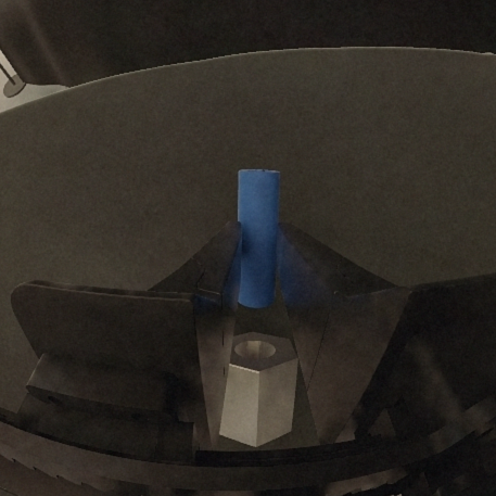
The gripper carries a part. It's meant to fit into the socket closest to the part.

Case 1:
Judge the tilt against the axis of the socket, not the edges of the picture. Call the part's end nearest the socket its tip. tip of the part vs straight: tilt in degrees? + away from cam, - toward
+9°

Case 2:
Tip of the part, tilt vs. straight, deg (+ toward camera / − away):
-9°

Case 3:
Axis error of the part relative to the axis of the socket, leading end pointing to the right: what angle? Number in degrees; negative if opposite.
0

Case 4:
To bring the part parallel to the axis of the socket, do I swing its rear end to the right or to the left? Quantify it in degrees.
0 degrees

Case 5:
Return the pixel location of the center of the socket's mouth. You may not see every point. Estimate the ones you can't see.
[255, 349]

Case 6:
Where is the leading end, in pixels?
[256, 301]

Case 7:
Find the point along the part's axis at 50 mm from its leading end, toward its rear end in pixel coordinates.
[259, 172]

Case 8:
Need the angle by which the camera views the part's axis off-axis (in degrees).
62 degrees

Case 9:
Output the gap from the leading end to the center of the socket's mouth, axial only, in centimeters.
2.10 cm

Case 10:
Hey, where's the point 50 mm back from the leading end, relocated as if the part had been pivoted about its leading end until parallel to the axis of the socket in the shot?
[258, 172]

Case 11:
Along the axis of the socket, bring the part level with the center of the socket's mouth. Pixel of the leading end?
[254, 348]
